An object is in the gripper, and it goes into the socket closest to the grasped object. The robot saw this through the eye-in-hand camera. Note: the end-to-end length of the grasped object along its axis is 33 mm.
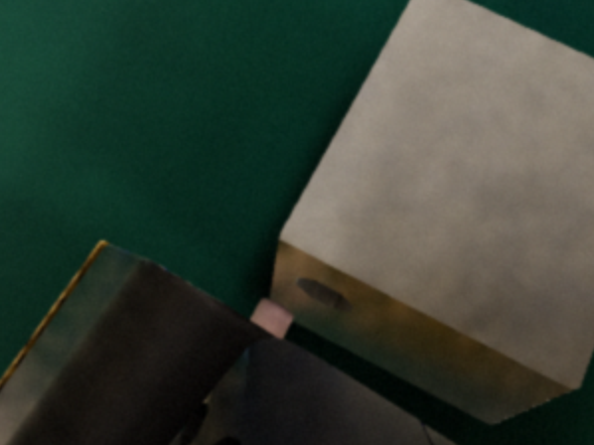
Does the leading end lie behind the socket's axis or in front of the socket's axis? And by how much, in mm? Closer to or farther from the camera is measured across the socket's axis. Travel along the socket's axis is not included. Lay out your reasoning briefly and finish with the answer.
Leading end at [278, 306], socket at [324, 294]
Gap along the axis ≈ 1.6 mm
Pushed straight in, it lands at [284, 296]
Its miss has a component of 20.7 px away from the viewer
Scale that way ≈ 1.9 px/mm
Offset = 20.7 / 1.9 = 10.9 mm
Final answer: Behind, 10.9 mm
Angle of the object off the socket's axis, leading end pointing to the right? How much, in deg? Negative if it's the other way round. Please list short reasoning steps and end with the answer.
Leading end at [278, 306]
10 mm back along its center line: [244, 368]
If it were straight, that would be at [245, 368]
The difference has a component of 1.0 px to the left
At about 7.19 px/mm, that's 1.0 / 7.19 = 0.1 mm
Its back end leans asin(0.1 / 10) = 1° that way, so its leading end points to the right
Final answer: 1
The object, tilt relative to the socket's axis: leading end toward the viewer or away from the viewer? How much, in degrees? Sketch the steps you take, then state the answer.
Leading end at [278, 306]
10 mm back along its center line: [244, 368]
If it were straight, that would be at [245, 368]
The difference has a component of 0.8 px away from the viewer
At about 1.18 px/mm, that's 0.8 / 1.18 = 0.7 mm
Its back end leans asin(0.7 / 10) = 4° that way, so its leading end points toward the viewer
Final answer: Toward, 4 degrees
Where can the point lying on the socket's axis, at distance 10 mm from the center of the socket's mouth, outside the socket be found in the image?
[289, 362]
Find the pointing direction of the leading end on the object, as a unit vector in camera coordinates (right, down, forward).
[0.48, -0.82, 0.31]
